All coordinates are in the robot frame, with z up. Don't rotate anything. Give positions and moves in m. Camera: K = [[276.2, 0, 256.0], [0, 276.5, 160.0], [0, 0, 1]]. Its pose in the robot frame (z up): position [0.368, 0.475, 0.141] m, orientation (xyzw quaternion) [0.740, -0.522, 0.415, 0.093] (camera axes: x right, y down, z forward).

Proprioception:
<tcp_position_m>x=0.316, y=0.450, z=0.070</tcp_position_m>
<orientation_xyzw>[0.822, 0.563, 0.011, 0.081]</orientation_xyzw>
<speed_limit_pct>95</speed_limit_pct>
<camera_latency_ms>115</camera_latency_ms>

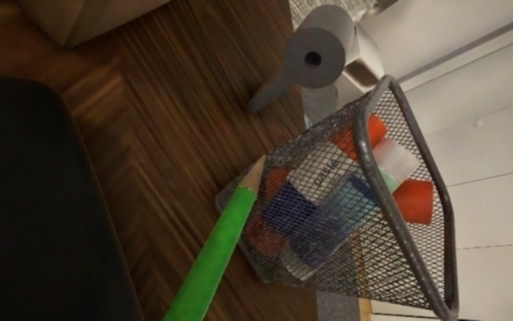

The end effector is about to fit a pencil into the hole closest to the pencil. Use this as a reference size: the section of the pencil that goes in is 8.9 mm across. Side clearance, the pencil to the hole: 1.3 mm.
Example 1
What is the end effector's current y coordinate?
0.450

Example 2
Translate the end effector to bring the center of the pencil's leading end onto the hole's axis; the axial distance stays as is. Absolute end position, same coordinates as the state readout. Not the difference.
x=0.317, y=0.453, z=0.074
